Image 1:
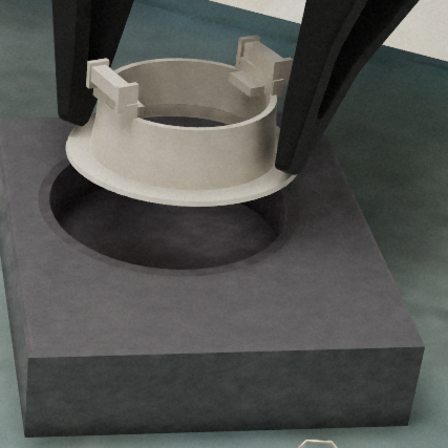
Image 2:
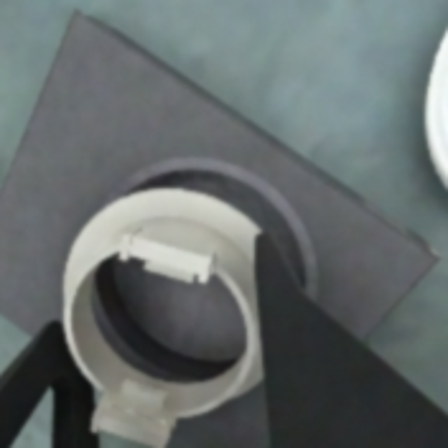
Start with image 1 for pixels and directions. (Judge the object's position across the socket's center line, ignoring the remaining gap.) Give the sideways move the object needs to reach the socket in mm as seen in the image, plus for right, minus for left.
-2.6 mm
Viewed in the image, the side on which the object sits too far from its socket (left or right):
Right
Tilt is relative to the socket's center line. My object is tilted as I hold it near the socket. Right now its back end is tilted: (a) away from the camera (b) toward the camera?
a
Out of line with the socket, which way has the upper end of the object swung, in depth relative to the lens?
Away from the lens
